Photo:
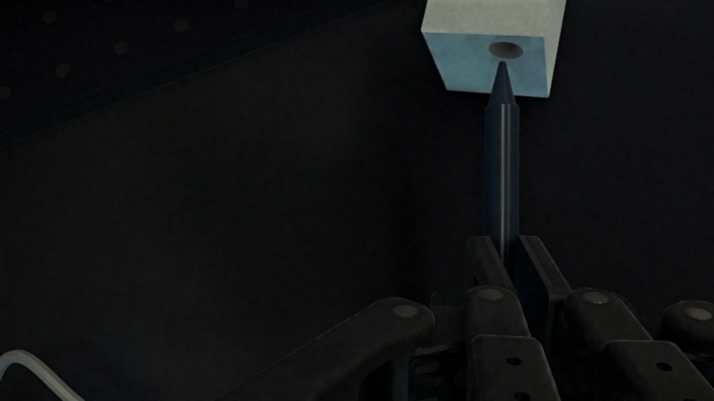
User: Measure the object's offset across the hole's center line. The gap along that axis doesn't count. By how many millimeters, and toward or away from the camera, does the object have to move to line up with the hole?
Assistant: 6 mm away from the camera.

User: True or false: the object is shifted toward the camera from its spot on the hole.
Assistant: True

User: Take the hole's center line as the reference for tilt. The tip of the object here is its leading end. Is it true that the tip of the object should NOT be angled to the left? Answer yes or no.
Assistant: yes

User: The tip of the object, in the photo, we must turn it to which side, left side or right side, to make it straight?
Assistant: right

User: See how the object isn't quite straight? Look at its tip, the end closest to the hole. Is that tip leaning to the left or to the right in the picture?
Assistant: Left

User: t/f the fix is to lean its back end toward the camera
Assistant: true
